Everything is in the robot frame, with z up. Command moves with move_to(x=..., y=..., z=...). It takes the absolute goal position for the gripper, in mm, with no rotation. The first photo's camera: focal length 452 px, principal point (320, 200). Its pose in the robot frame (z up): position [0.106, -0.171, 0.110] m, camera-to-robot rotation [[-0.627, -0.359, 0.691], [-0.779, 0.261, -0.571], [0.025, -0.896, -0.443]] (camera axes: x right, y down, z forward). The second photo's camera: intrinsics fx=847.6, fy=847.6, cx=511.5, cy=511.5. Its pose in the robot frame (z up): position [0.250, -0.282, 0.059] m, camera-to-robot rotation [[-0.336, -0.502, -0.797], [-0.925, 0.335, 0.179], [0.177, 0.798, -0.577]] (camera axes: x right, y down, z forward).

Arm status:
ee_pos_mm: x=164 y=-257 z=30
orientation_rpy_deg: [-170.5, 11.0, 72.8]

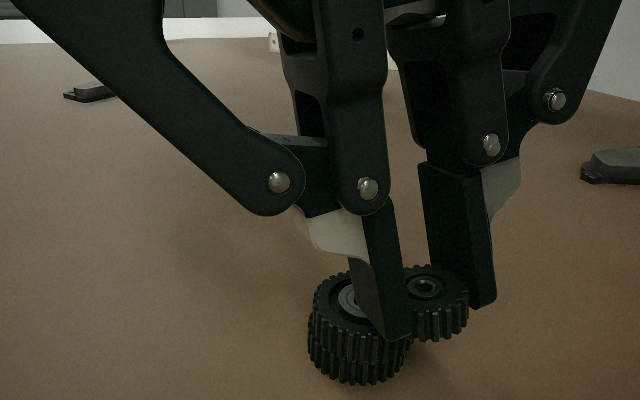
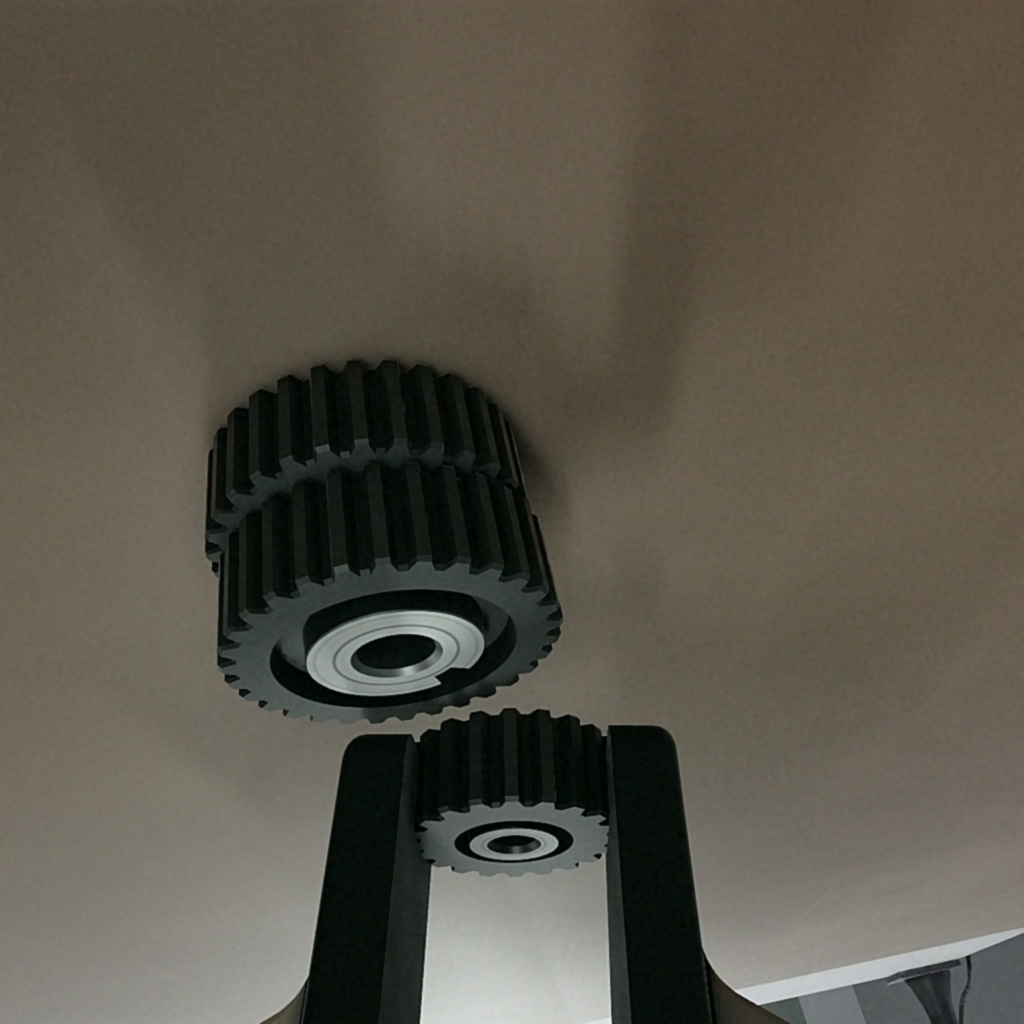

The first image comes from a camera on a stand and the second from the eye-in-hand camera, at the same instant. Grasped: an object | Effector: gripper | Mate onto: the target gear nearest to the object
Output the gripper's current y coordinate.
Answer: -257 mm
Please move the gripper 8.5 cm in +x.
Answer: move_to(x=249, y=-257, z=30)
